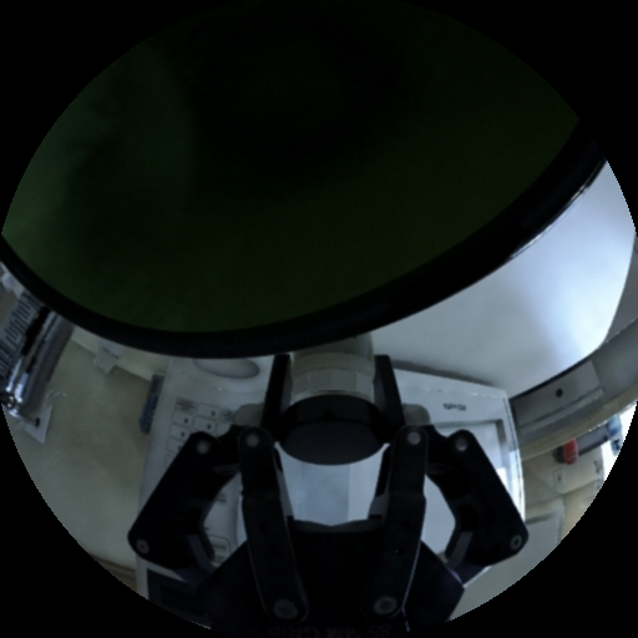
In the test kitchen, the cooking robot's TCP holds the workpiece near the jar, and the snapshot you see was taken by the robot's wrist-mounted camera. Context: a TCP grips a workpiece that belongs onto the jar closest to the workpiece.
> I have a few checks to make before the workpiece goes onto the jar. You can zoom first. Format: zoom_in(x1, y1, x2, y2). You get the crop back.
zoom_in(260, 370, 400, 510)
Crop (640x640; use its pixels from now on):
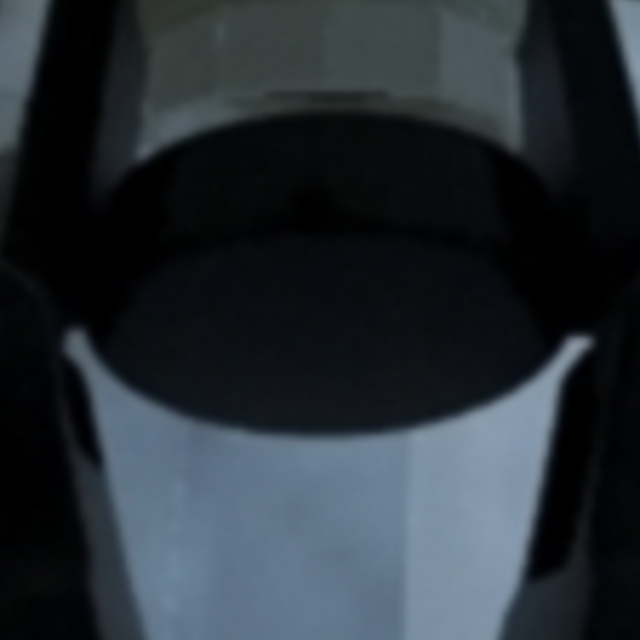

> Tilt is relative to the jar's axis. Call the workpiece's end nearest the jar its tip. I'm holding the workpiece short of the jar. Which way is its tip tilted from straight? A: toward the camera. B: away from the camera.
B

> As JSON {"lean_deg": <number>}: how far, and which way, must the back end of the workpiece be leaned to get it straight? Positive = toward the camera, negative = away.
{"lean_deg": -20}
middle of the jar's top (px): [331, 149]
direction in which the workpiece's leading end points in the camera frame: [0.02, -0.52, 0.85]
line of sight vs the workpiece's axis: 58°
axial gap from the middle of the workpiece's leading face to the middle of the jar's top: 10.7 mm
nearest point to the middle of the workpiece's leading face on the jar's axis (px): [329, 250]
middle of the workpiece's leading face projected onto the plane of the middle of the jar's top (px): [330, 147]
